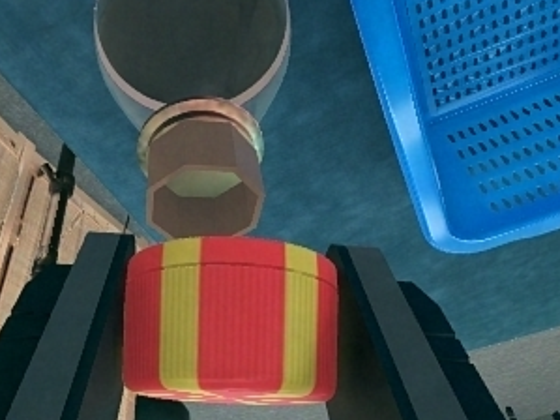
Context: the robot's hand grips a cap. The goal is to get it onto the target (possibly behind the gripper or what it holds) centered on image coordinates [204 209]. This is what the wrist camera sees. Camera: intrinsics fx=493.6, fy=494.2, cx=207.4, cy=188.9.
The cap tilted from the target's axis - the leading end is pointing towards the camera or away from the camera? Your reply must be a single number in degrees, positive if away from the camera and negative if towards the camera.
-20
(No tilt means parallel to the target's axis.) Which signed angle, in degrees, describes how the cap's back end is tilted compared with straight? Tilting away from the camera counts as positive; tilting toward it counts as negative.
+20°
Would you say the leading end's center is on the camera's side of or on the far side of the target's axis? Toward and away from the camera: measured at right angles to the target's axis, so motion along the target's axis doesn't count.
Camera's side
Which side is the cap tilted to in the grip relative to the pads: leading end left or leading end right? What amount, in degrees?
0 deg
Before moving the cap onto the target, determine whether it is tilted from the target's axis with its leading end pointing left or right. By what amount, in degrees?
7 deg right
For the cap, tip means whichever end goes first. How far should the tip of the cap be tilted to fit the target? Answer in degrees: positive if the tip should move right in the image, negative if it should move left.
-7°
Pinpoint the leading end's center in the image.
(230, 272)
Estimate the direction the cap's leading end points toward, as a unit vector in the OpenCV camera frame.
[0.04, -0.90, 0.44]
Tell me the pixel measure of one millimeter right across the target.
4.7
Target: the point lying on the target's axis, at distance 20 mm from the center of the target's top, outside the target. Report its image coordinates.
(209, 288)
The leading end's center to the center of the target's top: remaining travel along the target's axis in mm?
26.2 mm
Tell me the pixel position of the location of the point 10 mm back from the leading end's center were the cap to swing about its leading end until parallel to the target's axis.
(236, 330)
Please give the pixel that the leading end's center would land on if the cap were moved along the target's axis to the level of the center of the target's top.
(219, 161)
